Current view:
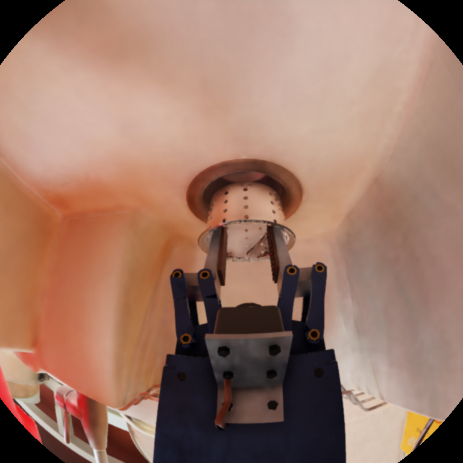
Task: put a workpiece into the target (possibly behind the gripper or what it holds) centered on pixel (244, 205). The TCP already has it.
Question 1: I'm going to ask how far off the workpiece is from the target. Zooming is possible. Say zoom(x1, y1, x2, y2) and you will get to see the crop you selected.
zoom(160, 110, 340, 290)
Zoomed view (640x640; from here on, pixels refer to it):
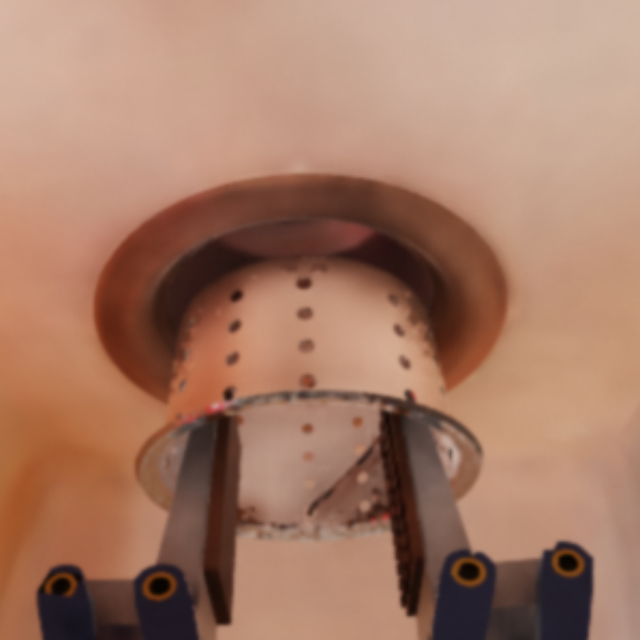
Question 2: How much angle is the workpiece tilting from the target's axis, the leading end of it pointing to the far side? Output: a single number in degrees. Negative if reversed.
0
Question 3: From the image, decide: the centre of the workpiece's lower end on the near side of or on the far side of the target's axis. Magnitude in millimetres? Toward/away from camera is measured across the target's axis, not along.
Near side, 10 mm
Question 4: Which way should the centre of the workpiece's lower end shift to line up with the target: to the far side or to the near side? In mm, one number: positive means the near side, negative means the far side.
-10
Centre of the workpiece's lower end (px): (305, 333)
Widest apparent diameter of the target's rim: 332 px
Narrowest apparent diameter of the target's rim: 198 px
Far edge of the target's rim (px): (305, 419)
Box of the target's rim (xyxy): [135, 221, 467, 419]
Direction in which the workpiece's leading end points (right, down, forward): [0.01, -0.88, 0.47]
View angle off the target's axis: 54°
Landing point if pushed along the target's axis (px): (304, 317)
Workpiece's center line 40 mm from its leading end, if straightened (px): (309, 476)
